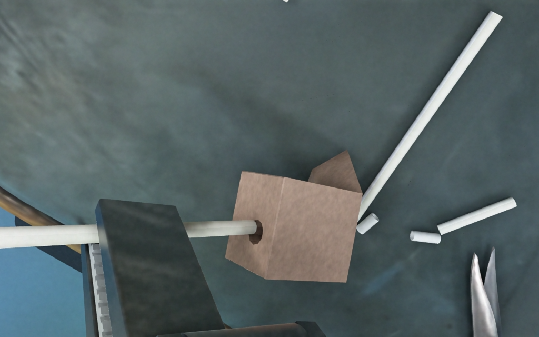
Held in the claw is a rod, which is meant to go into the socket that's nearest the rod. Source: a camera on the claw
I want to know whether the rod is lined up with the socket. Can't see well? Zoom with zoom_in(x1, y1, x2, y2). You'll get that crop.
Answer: zoom_in(190, 180, 300, 290)
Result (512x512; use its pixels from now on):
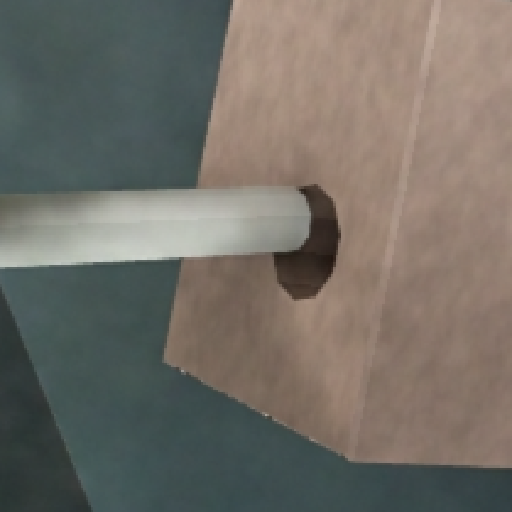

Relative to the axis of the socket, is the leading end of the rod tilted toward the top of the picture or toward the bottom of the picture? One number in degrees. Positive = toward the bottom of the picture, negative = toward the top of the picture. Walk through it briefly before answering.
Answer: Leading end at (289, 218)
20 mm back along its center line: (82, 227)
If it were straight, that would be at (69, 191)
The difference has a component of 33.9 px toward the bottom of the picture
At about 13.52 px/mm, that's 33.9 / 13.52 = 2.5 mm
Its rear end leans asin(2.5 / 20) = 7° that way, so its leading end points toward the top of the picture
So: -7

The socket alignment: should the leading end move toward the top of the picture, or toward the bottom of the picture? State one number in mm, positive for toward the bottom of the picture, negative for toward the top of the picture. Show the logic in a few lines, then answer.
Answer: Leading end at (289, 218), socket at (305, 242)
Gap along the axis ≈ 0.7 mm
Pushed straight in, it lands at (296, 219)
Its miss has a component of 21.4 px toward the top of the picture
Scale that way ≈ 12.51 px/mm
Offset = 21.4 / 12.51 = 1.7 mm
So: 1.7

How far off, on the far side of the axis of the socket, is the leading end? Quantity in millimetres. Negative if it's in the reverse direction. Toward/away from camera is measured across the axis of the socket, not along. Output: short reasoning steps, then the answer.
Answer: Leading end at (289, 218), socket at (305, 242)
Gap along the axis ≈ 0.7 mm
Pushed straight in, it lands at (296, 219)
Its miss has a component of 11.6 px to the far side
Scale that way ≈ 6.84 px/mm
Offset = 11.6 / 6.84 = 1.7 mm
So: 1.7

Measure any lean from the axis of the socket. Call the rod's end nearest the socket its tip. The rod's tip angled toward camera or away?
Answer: away

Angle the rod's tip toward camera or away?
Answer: toward

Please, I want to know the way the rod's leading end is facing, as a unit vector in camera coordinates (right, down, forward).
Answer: [0.74, 0.06, 0.67]

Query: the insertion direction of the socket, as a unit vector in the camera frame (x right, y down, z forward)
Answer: [0.81, 0.18, 0.56]

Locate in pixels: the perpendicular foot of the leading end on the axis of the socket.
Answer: (298, 241)
